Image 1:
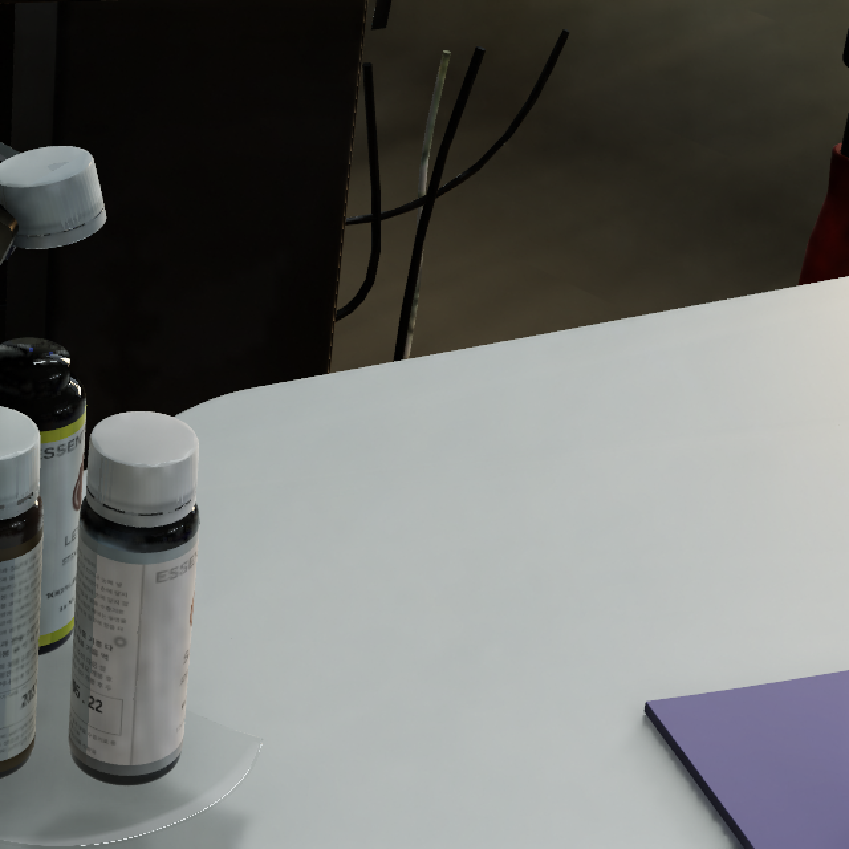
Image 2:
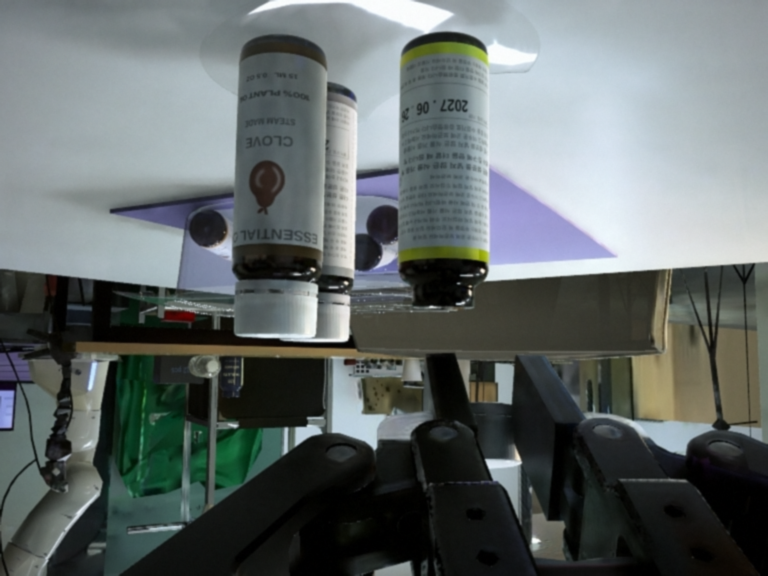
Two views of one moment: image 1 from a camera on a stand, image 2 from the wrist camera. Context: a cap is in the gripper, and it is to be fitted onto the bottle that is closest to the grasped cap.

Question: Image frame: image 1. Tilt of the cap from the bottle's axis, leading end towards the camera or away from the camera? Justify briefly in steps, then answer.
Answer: Leading end at (55, 227)
10 mm back along its center line: (45, 182)
If it were straight, that would be at (56, 183)
The difference has a component of 1.6 px away from the camera
At about 2.2 px/mm, that's 1.6 / 2.2 = 0.7 mm
Its rear end leans asin(0.7 / 10) = 4° that way, so its leading end points towards the camera
Final answer: Towards
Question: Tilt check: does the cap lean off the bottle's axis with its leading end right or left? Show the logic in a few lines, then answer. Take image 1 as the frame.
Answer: Leading end at (55, 227)
10 mm back along its center line: (45, 182)
If it were straight, that would be at (56, 183)
The difference has a component of 11.6 px left
At about 4.97 px/mm, that's 11.6 / 4.97 = 2.3 mm
Its rear end leans asin(2.3 / 10) = 13° that way, so its leading end points right
Final answer: Right
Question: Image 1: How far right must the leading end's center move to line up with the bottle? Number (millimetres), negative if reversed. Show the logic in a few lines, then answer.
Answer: Leading end at (55, 227), bottle at (31, 356)
Gap along the axis ≈ 26.1 mm
Pushed straight on, it lands at (50, 337)
Its miss has a component of 18.8 px right
Scale that way ≈ 4.84 px/mm
Offset = 18.8 / 4.84 = 3.9 mm
Final answer: -3.9
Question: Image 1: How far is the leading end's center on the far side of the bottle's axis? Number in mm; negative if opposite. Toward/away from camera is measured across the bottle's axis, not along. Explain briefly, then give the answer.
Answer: Image 1: leading end at (55, 227), bottle at (31, 356)
Image 2: leading end at (477, 409), bottle at (443, 307)
Let g be the gap along the axis, d the offset away from image 1's camera, and s the offset to the right in image 1
s ≈ 3.9 mm
In image 1 it looks 26.8 mm out along the axis: 0.86 g + 0.5 d = 26.8
In image 2 it looks 8.9 mm across the axis (right is positive): 0.99 d + 0.16 s = 8.9
Solving: g = 26.3 mm, d = 8.4 mm
Final answer: 8.4
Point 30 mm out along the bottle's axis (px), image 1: (35, 228)
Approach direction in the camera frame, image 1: [-0.11, 0.85, 0.52]
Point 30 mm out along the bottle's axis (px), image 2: (442, 425)
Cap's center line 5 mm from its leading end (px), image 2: (478, 429)
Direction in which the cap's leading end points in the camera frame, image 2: [0.00, -0.94, 0.35]
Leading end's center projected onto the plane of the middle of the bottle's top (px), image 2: (477, 308)
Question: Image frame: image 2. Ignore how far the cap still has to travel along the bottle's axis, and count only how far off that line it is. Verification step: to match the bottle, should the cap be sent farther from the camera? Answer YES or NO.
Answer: NO
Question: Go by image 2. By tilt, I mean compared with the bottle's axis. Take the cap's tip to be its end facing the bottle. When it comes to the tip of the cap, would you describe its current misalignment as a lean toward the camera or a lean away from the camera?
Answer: Away
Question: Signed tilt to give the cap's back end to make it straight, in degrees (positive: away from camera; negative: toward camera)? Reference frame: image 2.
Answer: +14°
